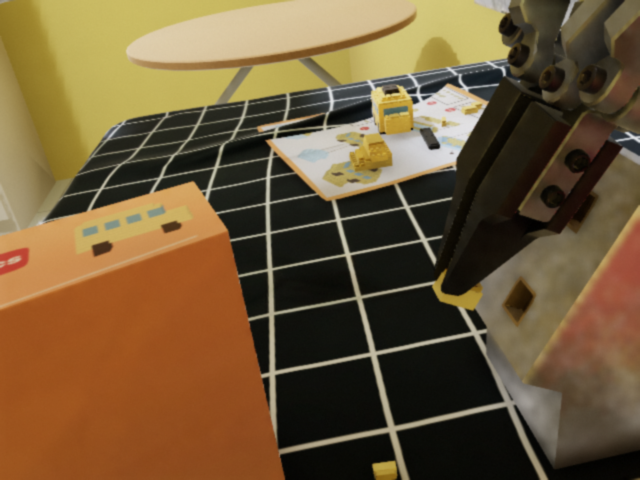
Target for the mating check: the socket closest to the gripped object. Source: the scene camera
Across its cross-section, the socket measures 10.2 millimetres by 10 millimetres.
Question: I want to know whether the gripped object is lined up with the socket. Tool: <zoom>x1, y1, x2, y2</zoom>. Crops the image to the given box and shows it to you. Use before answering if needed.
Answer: <zoom>430, 270, 530, 370</zoom>
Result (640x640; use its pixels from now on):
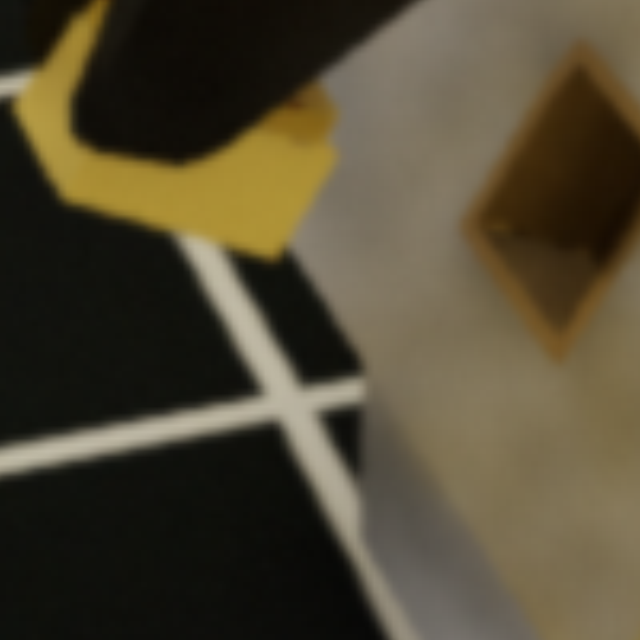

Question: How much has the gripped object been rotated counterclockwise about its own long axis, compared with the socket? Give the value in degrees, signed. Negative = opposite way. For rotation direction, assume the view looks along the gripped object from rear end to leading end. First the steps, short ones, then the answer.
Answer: Across its leading end, its midline runs from (246, 215) to (325, 82)
Matched to the socket, that would run from (246, 215) to (325, 82)
So it's rolled about 0°
Answer: 0

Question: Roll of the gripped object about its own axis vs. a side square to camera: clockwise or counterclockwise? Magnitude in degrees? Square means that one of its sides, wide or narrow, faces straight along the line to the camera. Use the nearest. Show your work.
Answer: Across its leading end, its midline runs from (246, 215) to (325, 82)
Square to the camera, that would run from (262, 229) to (308, 69)
So it's rolled about 25° clockwise
Answer: Clockwise, 25°

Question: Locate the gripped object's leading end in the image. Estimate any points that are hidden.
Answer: (285, 149)

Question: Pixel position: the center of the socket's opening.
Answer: (567, 196)

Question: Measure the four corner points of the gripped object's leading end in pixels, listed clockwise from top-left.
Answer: (295, 39), (356, 126), (275, 261), (218, 170)

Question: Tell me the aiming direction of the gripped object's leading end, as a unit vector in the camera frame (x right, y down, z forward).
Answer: [0.92, 0.27, 0.28]

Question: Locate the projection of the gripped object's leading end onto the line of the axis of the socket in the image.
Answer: (283, 115)

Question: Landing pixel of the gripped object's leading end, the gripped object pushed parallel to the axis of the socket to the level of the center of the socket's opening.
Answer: (570, 230)
